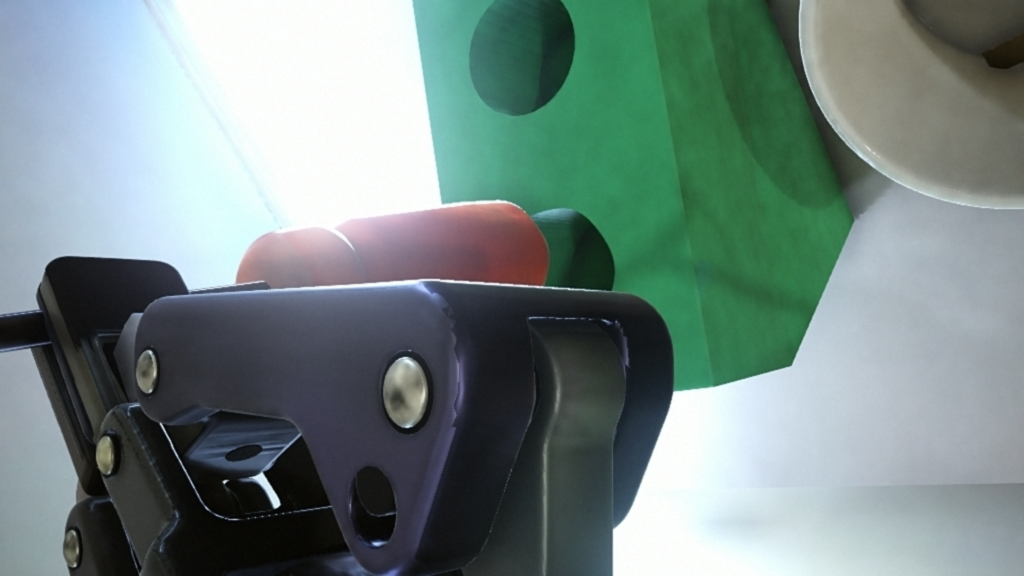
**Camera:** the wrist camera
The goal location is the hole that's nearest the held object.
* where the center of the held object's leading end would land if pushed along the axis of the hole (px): (526, 259)
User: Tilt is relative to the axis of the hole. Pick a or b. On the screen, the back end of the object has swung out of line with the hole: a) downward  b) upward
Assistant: a
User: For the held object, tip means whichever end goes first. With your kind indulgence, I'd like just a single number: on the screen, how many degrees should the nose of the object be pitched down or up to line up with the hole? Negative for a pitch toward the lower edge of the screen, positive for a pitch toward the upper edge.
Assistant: -6°
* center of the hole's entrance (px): (555, 275)
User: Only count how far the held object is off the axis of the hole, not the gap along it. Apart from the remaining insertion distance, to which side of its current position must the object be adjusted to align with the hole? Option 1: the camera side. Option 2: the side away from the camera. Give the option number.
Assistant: 1
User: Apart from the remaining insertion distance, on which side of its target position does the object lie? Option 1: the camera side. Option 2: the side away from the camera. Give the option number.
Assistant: 2
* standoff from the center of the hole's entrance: 10.7 mm
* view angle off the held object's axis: 35 degrees
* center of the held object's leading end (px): (505, 259)
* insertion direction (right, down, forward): [0.57, -0.01, 0.82]
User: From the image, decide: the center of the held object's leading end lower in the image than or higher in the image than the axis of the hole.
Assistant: higher
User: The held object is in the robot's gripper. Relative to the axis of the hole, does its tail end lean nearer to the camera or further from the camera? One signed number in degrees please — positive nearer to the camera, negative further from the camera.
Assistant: +1
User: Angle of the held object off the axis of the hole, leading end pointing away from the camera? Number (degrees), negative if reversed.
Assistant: +1
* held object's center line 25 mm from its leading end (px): (450, 267)
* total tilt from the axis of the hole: 6 degrees
